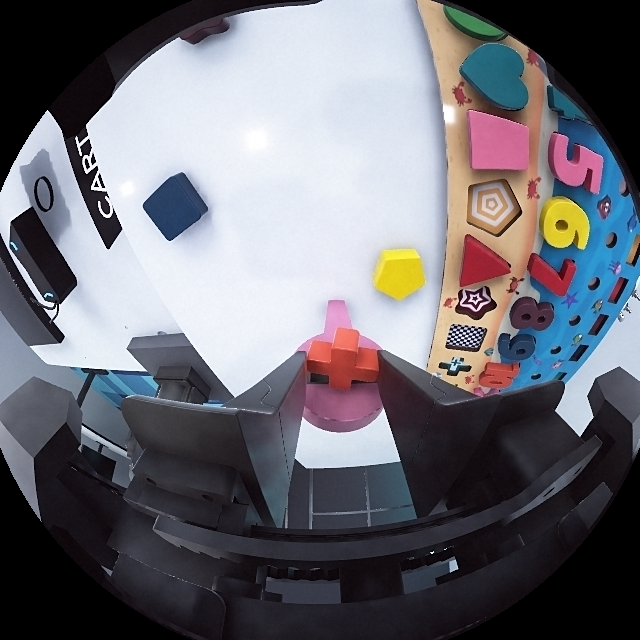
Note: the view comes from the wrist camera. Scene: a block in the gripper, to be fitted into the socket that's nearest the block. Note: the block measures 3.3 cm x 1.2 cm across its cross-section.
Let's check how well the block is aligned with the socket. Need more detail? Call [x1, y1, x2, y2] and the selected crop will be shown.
[250, 310, 400, 460]
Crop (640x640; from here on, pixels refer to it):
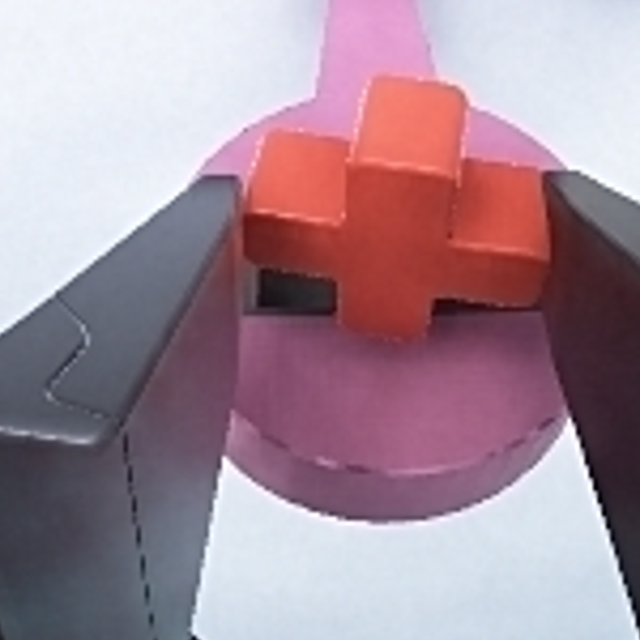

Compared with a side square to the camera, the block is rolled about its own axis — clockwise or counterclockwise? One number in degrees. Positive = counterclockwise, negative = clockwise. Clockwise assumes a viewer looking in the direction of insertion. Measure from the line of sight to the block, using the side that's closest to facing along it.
-1

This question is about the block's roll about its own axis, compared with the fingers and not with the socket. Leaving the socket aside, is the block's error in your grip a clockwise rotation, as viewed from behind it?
Yes

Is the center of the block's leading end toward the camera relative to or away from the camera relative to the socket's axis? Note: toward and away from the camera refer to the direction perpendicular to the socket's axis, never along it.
toward

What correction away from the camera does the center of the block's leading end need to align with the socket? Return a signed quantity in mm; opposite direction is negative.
+8.8

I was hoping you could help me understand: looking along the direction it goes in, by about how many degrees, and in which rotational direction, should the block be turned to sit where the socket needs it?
12° counterclockwise
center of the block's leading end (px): (386, 296)
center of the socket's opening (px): (392, 257)
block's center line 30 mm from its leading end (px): (409, 139)
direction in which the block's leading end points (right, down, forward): [-0.01, 0.71, 0.70]
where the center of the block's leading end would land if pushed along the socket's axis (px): (383, 314)
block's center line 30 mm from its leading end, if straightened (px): (408, 139)
